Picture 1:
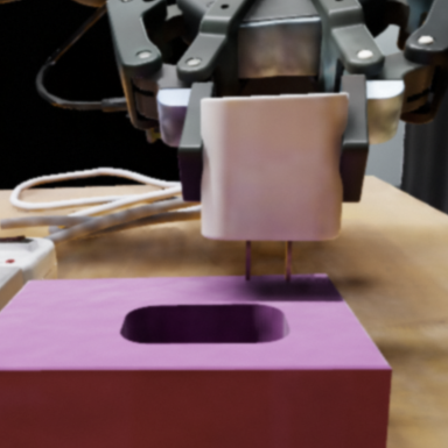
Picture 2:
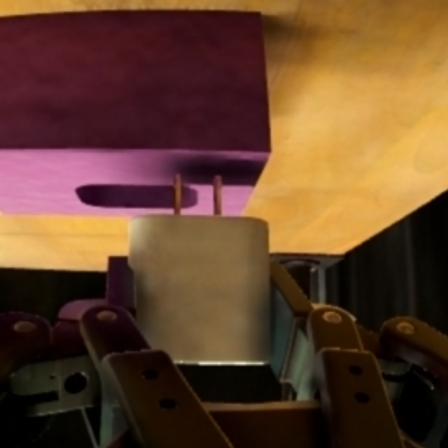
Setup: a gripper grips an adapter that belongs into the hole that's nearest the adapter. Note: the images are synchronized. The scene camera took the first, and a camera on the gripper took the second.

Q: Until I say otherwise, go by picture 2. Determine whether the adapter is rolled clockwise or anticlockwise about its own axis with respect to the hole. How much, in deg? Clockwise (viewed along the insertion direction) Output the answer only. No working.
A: 5° clockwise
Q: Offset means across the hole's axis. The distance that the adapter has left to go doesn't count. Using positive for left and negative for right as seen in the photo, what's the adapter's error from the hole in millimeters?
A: -20.2 mm
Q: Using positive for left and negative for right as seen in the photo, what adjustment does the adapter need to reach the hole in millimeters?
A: +20.2 mm
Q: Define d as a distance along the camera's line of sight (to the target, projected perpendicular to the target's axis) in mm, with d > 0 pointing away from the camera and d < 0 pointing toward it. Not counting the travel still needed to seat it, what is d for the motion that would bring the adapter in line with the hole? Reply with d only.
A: 33.2
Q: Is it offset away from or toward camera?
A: Toward
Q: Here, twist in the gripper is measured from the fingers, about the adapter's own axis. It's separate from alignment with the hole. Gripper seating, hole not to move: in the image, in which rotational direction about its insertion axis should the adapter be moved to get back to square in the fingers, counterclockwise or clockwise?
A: Clockwise
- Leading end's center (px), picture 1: (267,279)
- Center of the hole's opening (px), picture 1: (203,322)
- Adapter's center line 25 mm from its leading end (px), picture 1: (269,203)
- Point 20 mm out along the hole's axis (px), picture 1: (202,253)
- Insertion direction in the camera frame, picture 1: [0.06, 0.96, 0.29]
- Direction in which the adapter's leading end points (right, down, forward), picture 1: [0.04, 0.96, 0.29]
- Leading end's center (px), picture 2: (197,176)
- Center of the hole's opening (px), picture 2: (137,197)
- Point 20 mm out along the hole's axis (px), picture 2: (135,249)
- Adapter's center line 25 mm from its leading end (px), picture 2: (197,254)
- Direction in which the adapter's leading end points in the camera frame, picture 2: [0.04, -0.98, 0.20]
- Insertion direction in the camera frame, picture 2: [0.05, -0.98, 0.20]
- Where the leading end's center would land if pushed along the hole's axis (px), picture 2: (197,169)
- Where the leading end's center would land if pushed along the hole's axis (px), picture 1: (267,286)
